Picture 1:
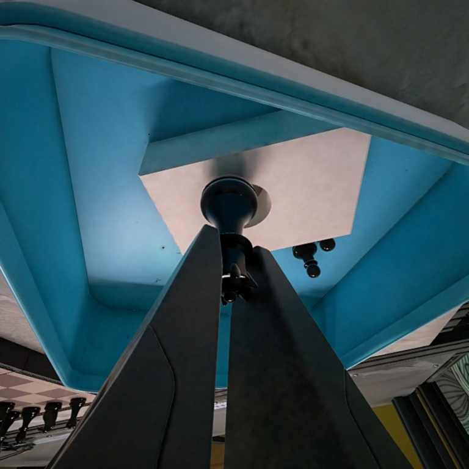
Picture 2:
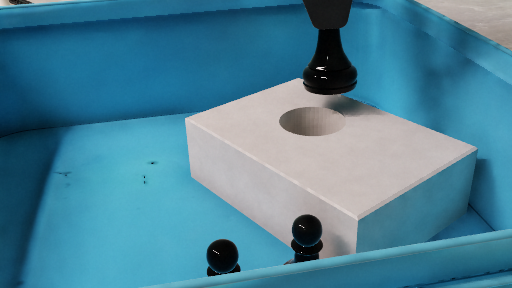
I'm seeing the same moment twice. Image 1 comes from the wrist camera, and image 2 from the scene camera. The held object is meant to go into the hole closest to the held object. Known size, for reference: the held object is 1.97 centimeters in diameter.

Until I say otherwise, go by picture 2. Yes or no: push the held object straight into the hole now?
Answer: No. Swing the held object's tail end 3° right and 4° towards the camera, pivoting on its leading end. Shift the held object 6.0 mm left and 12.0 mm towards the camera. Then guide it straight in.
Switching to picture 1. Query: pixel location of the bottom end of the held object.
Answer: (229, 197)
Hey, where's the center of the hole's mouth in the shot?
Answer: (243, 208)
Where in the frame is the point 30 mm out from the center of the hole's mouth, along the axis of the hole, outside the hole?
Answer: (255, 265)
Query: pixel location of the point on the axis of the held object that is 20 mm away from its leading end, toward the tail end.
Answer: (229, 237)
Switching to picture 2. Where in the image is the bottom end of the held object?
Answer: (329, 86)
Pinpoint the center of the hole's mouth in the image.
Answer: (312, 120)
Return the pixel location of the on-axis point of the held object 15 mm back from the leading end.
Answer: (329, 46)
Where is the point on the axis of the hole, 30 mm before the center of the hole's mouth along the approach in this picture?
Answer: (313, 38)
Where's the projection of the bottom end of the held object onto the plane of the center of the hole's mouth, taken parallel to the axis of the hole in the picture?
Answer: (329, 106)
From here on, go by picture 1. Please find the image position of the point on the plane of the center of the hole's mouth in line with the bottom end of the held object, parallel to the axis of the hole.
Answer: (227, 184)
